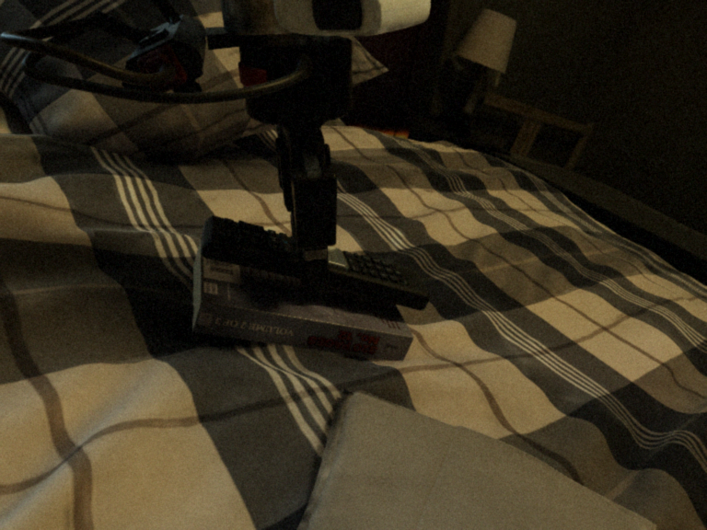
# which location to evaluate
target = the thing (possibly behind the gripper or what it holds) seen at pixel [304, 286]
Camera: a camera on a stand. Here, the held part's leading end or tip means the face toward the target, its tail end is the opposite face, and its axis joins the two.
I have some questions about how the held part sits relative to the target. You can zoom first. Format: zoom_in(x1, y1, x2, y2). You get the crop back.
zoom_in(40, 90, 450, 500)
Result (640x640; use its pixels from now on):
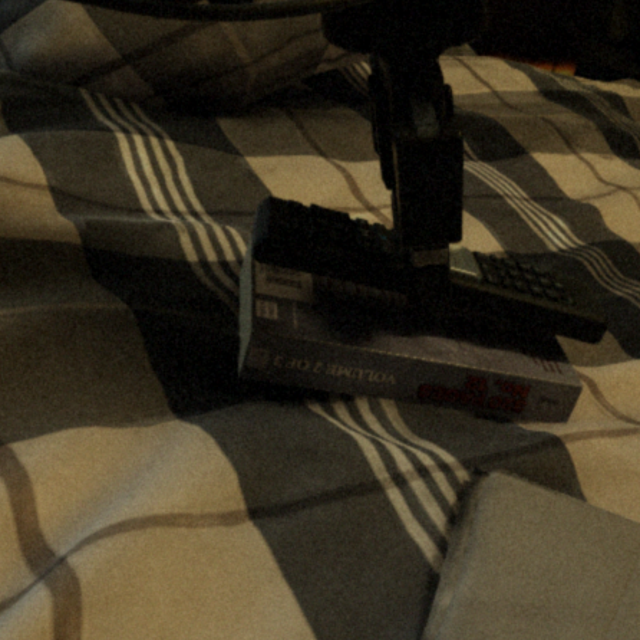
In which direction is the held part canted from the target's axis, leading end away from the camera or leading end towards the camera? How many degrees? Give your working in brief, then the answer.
If it were straight, the held part would be seen about 65° from end-on
It's seen about 66° from end-on
Its tail end leans 66 - 65 = 1° away from the camera, so its leading end points towards the camera
Answer: towards, 1 degree
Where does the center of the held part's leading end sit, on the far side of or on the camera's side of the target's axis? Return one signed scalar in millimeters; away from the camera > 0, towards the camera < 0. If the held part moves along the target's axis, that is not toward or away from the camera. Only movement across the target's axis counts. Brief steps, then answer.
Leading end at (429,289), target at (412,306)
Gap along the axis ≈ 14.7 mm
Pushed straight on, it lands at (421,313)
Its miss has a component of 4.0 px towards the camera
Scale that way ≈ 0.83 px/mm
Offset = 4.0 / 0.83 = 4.8 mm
Answer: -4.8
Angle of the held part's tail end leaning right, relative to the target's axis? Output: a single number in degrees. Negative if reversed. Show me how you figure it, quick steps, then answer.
Leading end at (429,289)
10 mm back along its center line: (436,273)
If it were straight, that would be at (435,273)
The difference has a component of 0.6 px right
At about 1.93 px/mm, that's 0.6 / 1.93 = 0.3 mm
Its tail end leans asin(0.3 / 10) = 2° that way, so its leading end points left
Answer: 2
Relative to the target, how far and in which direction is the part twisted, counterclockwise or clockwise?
It's twisted 2° clockwise.
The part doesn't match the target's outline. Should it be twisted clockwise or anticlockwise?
anticlockwise
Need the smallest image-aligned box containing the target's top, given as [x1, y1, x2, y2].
[249, 230, 585, 386]
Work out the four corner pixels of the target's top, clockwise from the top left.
(249,230), (528,288), (585,386), (250,330)
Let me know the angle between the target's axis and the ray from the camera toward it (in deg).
64 degrees
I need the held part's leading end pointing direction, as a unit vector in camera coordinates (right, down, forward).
[-0.36, 0.85, 0.37]
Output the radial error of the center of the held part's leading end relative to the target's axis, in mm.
7.5 mm
